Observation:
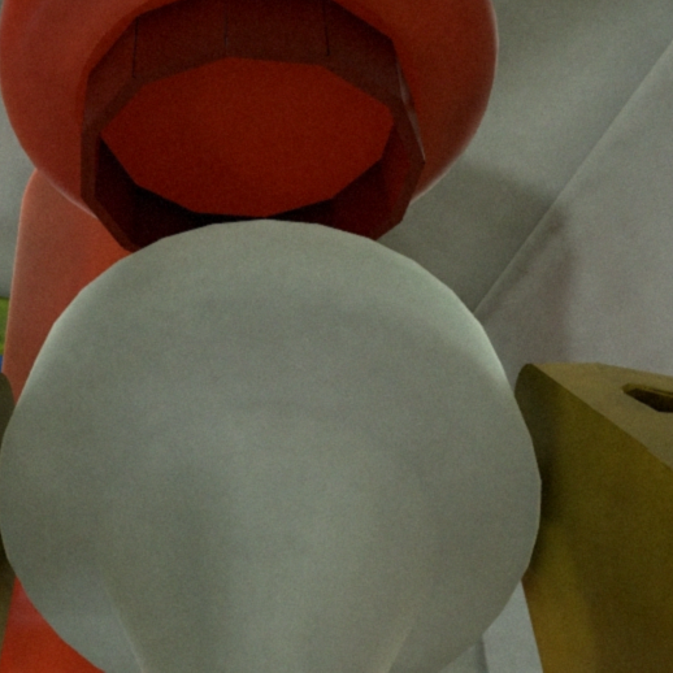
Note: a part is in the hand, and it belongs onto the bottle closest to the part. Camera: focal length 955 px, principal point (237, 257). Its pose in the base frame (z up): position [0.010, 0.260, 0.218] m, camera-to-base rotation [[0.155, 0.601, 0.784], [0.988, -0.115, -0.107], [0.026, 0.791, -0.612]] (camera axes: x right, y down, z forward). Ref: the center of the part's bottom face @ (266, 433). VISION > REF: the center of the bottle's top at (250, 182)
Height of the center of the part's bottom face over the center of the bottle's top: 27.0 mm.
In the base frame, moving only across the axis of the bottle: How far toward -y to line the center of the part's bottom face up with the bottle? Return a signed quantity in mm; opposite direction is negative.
+0.1
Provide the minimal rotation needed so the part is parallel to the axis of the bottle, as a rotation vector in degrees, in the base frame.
[1, 27, 0]
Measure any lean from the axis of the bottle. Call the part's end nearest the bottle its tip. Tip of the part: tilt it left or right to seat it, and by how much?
Left by 2°
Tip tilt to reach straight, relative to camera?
27° toward the camera.
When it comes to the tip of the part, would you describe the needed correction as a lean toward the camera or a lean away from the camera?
Toward
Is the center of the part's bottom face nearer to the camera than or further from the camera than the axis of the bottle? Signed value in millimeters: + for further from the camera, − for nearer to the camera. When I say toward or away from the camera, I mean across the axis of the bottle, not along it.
+1.9
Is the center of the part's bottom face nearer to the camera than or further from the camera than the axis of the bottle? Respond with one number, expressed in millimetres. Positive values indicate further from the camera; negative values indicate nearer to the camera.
+1.9
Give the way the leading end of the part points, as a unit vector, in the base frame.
[0.46, -0.01, -0.89]
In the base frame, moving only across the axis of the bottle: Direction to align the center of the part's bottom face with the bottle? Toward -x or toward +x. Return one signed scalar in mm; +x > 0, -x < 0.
-1.9
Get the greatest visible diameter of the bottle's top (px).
346
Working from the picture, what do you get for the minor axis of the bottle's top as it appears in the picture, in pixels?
233
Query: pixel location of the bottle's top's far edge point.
(255, 283)
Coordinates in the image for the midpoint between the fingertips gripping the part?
(263, 430)
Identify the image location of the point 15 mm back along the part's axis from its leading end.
(264, 559)
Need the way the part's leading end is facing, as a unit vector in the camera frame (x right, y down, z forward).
[0.04, -0.42, 0.91]
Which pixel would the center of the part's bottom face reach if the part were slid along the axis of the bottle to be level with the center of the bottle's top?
(254, 194)
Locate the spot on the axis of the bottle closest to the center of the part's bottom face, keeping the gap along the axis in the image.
(261, 423)
